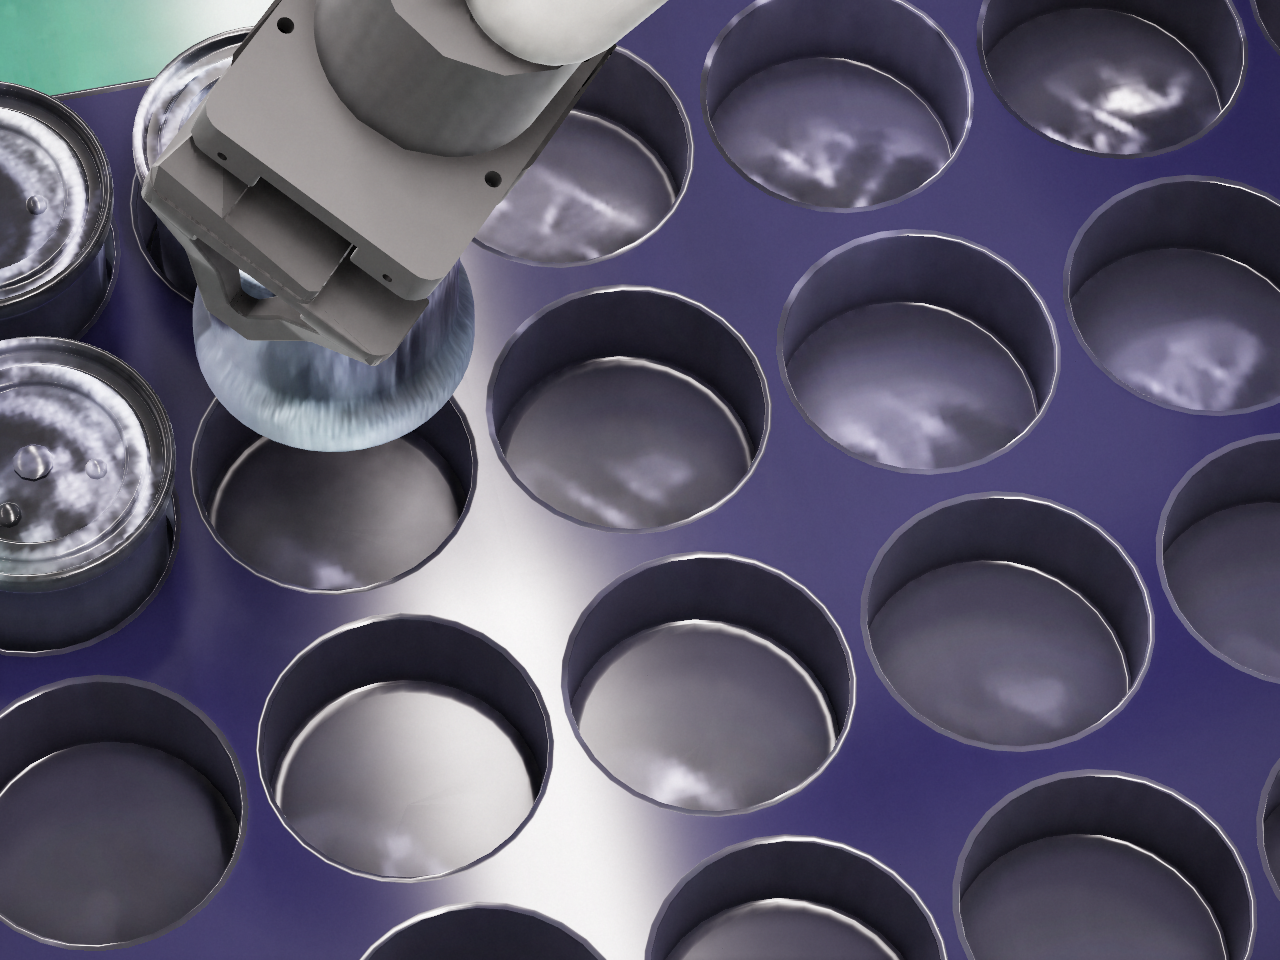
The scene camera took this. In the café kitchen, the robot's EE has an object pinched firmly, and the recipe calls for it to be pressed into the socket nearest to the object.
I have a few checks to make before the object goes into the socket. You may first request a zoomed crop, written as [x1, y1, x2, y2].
[50, 110, 670, 730]
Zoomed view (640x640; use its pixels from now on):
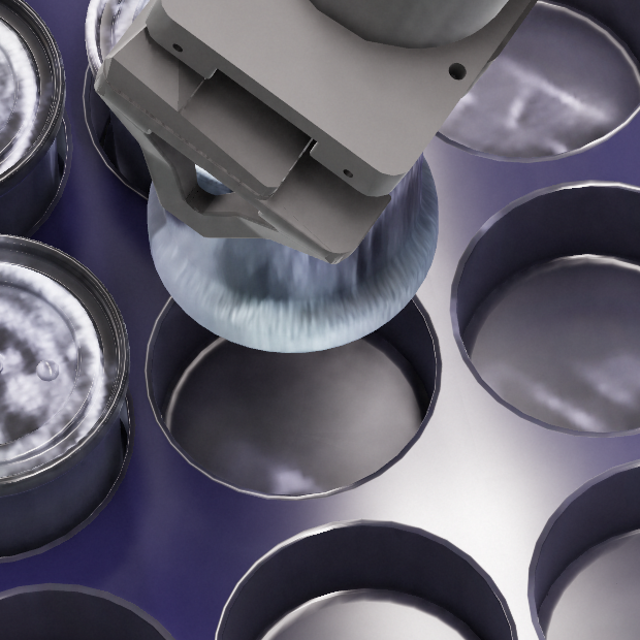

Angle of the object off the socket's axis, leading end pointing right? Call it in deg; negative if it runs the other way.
0

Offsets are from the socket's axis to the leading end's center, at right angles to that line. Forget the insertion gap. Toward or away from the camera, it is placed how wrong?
Too far away from the camera

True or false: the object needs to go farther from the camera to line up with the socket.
False

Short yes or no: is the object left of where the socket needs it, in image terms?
No

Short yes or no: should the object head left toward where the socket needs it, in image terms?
Yes
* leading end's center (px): (293, 231)
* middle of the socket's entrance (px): (294, 367)
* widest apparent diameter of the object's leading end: 288 px
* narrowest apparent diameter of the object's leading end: 243 px
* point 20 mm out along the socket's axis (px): (292, 327)
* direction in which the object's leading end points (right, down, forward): [-0.03, 0.50, 0.86]
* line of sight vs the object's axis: 32 degrees
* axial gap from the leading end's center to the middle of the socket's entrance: 50.8 mm
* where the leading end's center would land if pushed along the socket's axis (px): (298, 336)
